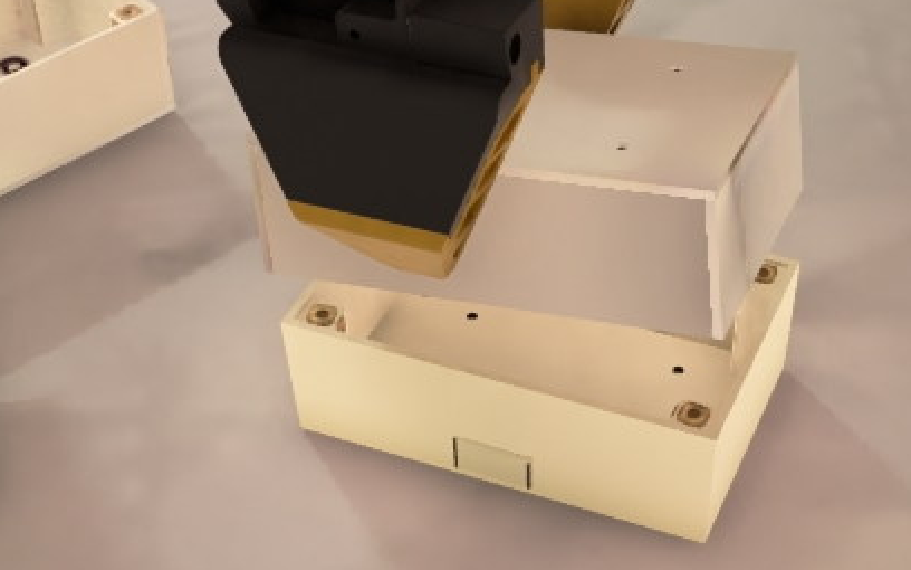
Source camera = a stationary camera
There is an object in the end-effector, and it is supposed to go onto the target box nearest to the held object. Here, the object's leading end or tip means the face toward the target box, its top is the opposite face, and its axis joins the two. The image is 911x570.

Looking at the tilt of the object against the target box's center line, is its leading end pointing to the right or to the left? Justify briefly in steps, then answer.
Leading end at [538, 229]
30 mm back along its center line: [528, 115]
If it were straight, that would be at [537, 124]
The difference has a component of 8.3 px to the left
At about 4.42 px/mm, that's 8.3 / 4.42 = 1.9 mm
Its top leans asin(1.9 / 30) = 4° that way, so its leading end points to the right
So: Right
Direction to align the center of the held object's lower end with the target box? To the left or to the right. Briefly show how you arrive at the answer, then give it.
Leading end at [538, 229], target box at [545, 291]
Gap along the axis ≈ 21.9 mm
Pushed straight on, it lands at [540, 299]
Its miss has a component of 5.1 px to the left
Scale that way ≈ 4.09 px/mm
Offset = 5.1 / 4.09 = 1.2 mm
So: Right
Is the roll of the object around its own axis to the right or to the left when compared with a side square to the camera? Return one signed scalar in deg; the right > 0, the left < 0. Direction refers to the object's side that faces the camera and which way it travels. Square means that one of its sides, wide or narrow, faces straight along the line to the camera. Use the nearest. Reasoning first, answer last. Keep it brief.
Across its leading end, its midline runs from [330, 201] to [765, 259]
Square to the camera, that would run from [306, 249] to [771, 208]
So it's rolled about 24° to the left
So: -24
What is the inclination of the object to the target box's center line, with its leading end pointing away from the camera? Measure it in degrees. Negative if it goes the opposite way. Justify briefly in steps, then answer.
Leading end at [538, 229]
30 mm back along its center line: [528, 115]
If it were straight, that would be at [537, 124]
The difference has a component of 11.3 px further from the camera
At about 2.58 px/mm, that's 11.3 / 2.58 = 4.4 mm
Its top leans asin(4.4 / 30) = 8° that way, so its leading end points nearer to the camera
So: -8
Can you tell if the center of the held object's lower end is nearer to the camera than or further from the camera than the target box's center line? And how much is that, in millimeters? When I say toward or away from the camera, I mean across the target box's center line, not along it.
Nearer, 3.1 mm
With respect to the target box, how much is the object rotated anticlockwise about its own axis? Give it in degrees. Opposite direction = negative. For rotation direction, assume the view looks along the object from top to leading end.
1
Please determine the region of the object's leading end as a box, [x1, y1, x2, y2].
[265, 138, 802, 339]
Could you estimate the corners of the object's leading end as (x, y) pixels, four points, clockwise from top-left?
[388, 138], [802, 187], [722, 339], [265, 272]
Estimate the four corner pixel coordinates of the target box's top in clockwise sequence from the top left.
[400, 164], [801, 260], [716, 441], [279, 323]
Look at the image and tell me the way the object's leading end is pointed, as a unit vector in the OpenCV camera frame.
[0.07, 0.83, 0.56]
